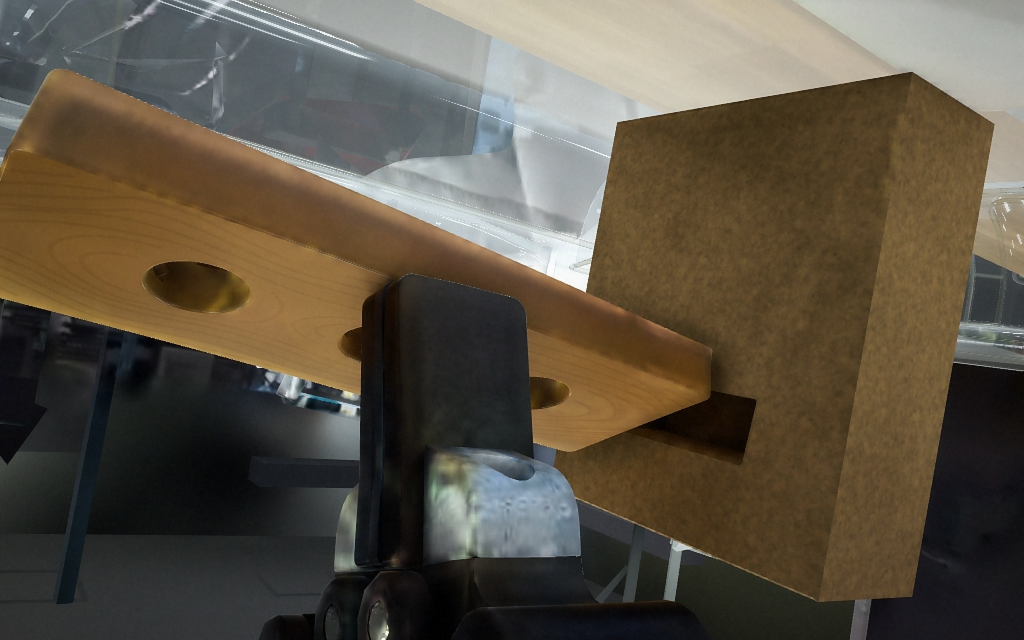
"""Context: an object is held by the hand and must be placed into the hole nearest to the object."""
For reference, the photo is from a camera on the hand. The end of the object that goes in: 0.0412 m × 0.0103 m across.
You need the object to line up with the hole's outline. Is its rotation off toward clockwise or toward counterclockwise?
It's off toward counterclockwise.
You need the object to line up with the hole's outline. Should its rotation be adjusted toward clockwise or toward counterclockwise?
It should be adjusted toward clockwise.
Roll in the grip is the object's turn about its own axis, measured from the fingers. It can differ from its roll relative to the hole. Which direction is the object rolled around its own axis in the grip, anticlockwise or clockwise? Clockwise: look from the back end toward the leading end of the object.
anticlockwise
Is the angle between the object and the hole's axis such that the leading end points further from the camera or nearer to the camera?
nearer
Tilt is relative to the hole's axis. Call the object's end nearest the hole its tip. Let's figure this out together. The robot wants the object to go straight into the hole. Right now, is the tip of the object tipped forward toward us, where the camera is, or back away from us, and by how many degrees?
Forward toward us, 2 degrees.
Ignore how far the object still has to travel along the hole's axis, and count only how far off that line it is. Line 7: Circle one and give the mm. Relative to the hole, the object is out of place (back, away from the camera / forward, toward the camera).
Back, away from the camera, 3.3 mm
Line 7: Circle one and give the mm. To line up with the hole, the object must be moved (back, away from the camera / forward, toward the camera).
Forward, toward the camera, 3.3 mm
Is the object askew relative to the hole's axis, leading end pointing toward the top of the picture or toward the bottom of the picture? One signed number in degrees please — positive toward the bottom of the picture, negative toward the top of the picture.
+9
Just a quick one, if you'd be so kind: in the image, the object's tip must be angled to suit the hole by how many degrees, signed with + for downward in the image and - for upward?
-9°
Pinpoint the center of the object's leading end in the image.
(642, 406)
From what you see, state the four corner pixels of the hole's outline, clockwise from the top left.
(600, 367), (756, 399), (744, 467), (590, 421)
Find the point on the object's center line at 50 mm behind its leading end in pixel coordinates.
(432, 332)
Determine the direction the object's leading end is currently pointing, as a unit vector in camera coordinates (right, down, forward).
[0.80, 0.31, 0.52]
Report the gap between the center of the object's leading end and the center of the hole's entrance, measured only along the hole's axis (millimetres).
3.1 mm
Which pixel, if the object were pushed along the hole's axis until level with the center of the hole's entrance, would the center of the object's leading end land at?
(653, 407)
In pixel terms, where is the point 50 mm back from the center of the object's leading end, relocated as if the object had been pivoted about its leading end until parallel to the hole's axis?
(428, 375)
